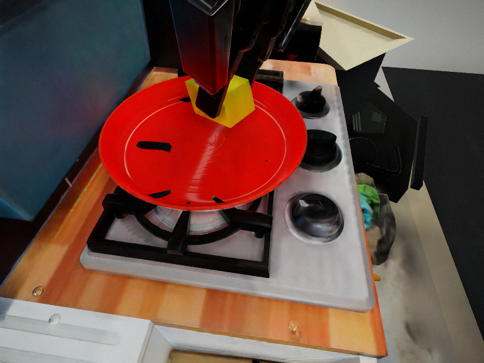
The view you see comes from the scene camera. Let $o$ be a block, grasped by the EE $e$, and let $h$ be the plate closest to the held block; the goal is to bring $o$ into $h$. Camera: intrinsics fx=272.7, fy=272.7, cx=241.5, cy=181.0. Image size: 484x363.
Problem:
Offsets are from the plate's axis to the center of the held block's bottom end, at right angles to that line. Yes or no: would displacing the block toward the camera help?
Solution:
Yes
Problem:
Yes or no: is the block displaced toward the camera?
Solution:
No
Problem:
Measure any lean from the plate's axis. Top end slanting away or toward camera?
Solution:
away
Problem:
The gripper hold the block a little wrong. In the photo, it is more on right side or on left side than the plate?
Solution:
Right side
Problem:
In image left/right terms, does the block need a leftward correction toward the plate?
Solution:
Yes
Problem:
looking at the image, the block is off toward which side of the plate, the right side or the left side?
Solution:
the right side
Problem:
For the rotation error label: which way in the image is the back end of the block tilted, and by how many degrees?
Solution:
Right, 3°
